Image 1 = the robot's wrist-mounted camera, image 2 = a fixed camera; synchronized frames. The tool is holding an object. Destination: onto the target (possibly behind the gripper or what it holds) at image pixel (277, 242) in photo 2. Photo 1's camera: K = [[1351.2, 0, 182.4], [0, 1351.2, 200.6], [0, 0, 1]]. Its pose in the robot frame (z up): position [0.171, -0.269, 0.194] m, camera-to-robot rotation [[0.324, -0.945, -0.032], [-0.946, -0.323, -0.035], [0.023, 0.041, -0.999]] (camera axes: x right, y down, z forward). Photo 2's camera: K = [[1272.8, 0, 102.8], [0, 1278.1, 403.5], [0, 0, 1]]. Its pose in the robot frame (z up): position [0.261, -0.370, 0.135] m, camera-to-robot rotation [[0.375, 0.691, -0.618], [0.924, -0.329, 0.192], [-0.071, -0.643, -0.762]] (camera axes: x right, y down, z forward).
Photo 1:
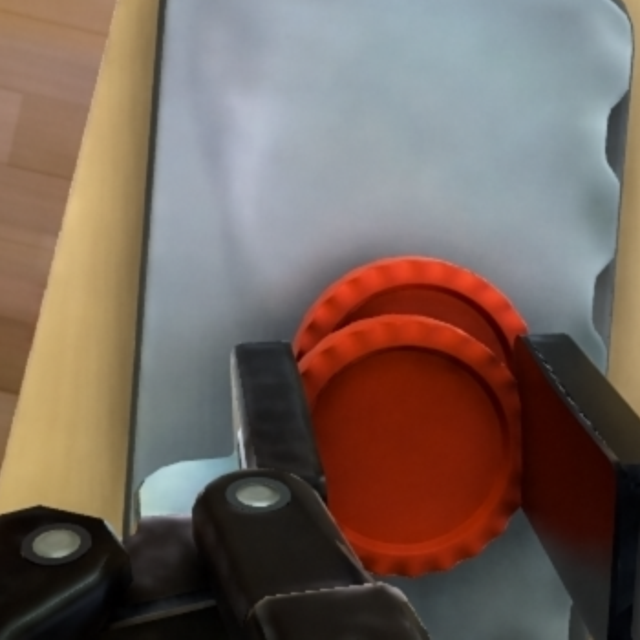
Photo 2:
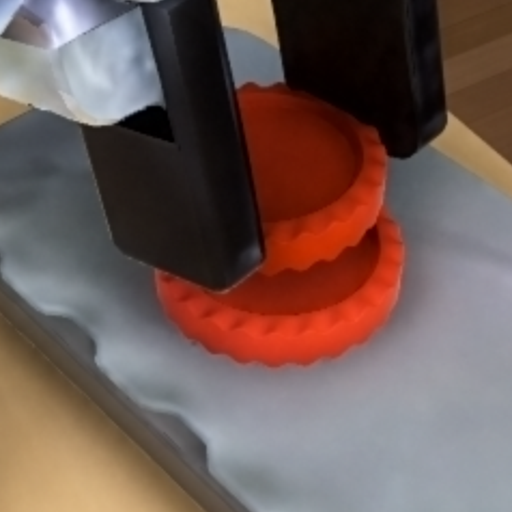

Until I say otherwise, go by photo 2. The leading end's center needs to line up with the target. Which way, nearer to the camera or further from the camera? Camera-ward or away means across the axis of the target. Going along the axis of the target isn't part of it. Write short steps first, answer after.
Photo 2: leading end at [258, 193], target at [277, 242]
Photo 1: leading end at [396, 438], target at [416, 384]
Let g be the gap along the axis, d the offset away from photo 2's camera, and s the offset to the right in photo 2
s ≈ -2.7 mm
In photo 2 it looks 6.2 mm out along the axis: 0.73 g + 0.68 d + 0.01 s = 6.2
In photo 1 it looks 6.8 mm across the axis (down is positive): 1.0 d - 0.09 s = 6.8
Solving: g = 2.4 mm, d = 6.6 mm
So: Nearer
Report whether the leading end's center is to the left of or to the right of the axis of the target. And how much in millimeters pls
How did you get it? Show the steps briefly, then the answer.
Leading end at [258, 193], target at [277, 242]
Gap along the axis ≈ 2.4 mm
Pushed straight on, it lands at [258, 207]
Its miss has a component of 20.7 px to the left
Scale that way ≈ 7.7 px/mm
Offset = 20.7 / 7.7 = 2.7 mm
So: 2.7 mm left
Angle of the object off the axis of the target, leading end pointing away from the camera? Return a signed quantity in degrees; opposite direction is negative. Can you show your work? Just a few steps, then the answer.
Leading end at [258, 193]
10 mm back along its center line: [259, 131]
If it were straight, that would be at [260, 131]
The difference has a component of 0.7 px further from the camera
At about 5.05 px/mm, that's 0.7 / 5.05 = 0.1 mm
Its back end leans asin(0.1 / 10) = 1° that way, so its leading end points nearer to the camera
So: -1
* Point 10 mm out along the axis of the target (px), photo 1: [433, 398]
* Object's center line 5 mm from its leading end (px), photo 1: [403, 448]
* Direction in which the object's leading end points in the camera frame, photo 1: [-0.02, -0.06, 1.00]
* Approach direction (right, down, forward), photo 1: [-0.02, -0.04, 1.00]
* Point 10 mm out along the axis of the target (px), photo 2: [280, 181]
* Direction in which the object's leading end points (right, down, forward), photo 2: [0.08, 0.65, 0.75]
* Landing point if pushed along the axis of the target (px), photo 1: [393, 434]
